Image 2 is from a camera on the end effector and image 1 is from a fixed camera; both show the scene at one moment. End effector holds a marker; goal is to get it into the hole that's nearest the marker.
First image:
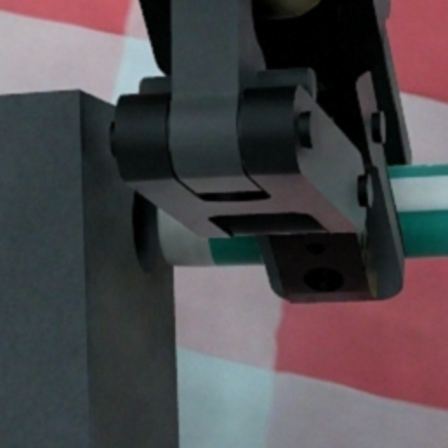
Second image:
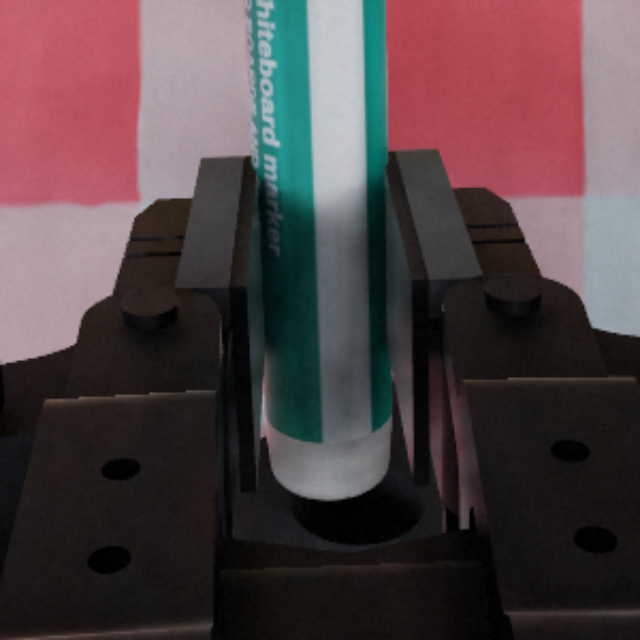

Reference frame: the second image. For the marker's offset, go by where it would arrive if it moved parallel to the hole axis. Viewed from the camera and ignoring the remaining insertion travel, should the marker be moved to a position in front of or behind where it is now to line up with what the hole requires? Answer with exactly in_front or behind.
in_front
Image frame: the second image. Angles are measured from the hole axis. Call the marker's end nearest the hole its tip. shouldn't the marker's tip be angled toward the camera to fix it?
no
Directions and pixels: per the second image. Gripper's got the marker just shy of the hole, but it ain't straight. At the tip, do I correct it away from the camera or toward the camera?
Away
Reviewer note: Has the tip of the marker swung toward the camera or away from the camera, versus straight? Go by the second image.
The tip has swung 2° toward the camera.
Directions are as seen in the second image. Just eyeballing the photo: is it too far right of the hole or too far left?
It's too far left.
